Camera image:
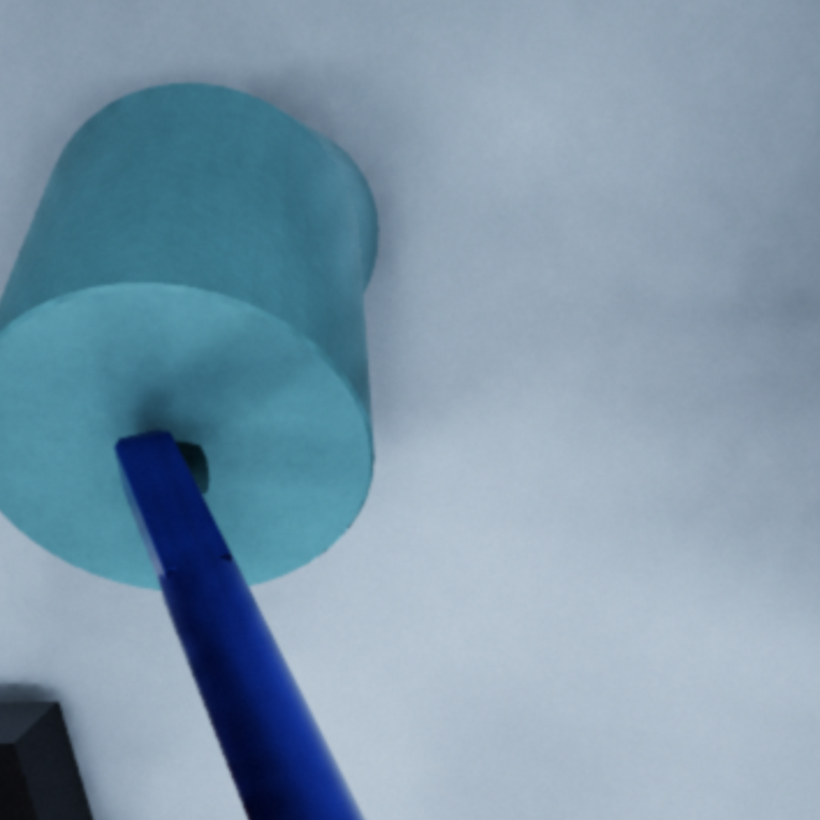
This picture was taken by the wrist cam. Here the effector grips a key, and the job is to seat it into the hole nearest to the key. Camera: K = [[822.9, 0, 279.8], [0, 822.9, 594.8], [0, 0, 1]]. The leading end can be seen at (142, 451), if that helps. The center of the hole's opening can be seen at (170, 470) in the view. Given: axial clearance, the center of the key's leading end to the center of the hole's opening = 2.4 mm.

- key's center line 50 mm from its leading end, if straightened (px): (81, 780)
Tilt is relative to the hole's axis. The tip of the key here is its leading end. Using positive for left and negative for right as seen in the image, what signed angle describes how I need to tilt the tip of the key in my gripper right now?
-18.9°
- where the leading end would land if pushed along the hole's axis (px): (144, 440)
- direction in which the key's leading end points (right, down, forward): [-0.35, -0.64, 0.68]
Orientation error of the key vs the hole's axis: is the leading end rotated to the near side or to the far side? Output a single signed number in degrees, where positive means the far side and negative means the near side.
13.8
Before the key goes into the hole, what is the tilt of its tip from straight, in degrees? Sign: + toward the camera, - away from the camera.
-13.8°
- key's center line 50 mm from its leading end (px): (258, 715)
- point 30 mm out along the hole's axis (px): (145, 636)
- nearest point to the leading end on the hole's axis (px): (169, 481)
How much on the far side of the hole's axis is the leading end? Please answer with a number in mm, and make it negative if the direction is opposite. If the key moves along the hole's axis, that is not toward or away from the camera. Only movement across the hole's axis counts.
-4.9
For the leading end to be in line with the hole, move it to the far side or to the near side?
far side
